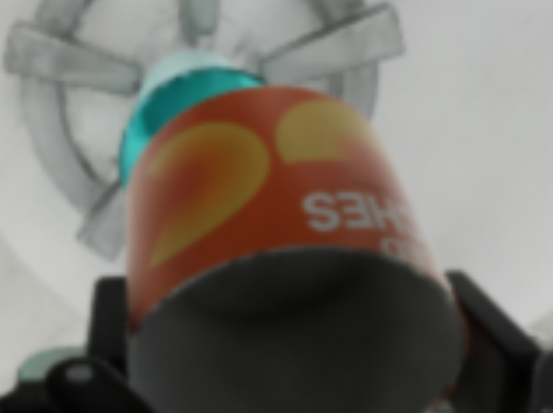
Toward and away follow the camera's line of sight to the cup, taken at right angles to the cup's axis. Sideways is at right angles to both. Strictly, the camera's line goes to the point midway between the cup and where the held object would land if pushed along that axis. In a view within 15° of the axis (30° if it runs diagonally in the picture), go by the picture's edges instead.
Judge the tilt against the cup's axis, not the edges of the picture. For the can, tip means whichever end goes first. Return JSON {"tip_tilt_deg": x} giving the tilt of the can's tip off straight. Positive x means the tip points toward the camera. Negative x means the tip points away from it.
{"tip_tilt_deg": 17}
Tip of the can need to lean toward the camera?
No
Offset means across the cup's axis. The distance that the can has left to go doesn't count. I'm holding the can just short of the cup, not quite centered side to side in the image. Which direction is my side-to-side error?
Rightward.
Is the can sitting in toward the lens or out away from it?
out
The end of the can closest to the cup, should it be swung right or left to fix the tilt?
It should be swung left.
